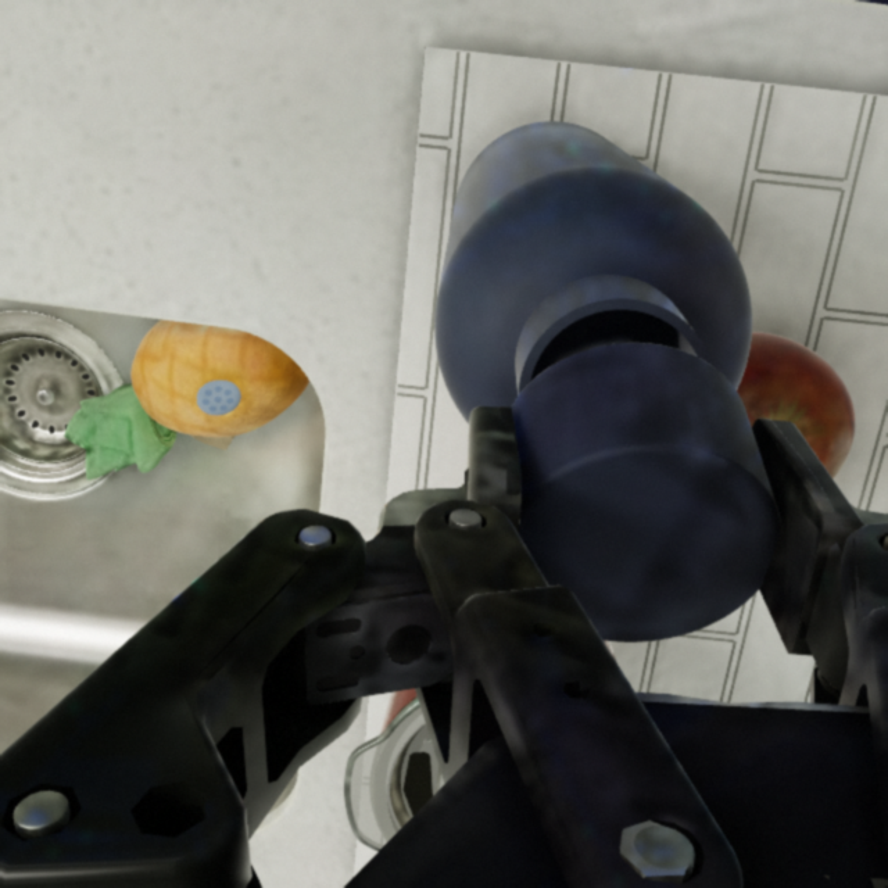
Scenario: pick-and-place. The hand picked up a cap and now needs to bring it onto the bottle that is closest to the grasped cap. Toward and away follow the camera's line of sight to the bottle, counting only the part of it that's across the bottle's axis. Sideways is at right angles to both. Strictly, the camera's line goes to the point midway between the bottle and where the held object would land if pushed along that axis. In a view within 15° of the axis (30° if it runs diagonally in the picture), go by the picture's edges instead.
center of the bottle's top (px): (616, 394)
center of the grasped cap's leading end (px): (622, 442)
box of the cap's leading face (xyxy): [500, 339, 747, 530]
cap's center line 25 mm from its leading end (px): (638, 543)
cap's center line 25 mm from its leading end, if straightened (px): (643, 502)
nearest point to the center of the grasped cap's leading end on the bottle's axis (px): (627, 423)
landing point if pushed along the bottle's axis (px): (611, 412)

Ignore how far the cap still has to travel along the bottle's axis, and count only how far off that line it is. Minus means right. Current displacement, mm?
1.9 mm

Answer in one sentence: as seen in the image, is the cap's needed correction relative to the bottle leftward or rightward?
Its needed correction is rightward.

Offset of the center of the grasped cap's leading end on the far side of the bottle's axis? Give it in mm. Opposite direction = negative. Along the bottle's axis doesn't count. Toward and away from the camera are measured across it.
3.0

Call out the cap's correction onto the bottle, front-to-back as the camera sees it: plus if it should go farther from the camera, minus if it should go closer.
-3.0 mm

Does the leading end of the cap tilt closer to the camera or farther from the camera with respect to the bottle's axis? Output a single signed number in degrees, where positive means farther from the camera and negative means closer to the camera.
-16

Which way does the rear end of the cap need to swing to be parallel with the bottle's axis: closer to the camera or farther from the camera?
closer

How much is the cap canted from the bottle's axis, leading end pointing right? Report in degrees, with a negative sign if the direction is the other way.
7
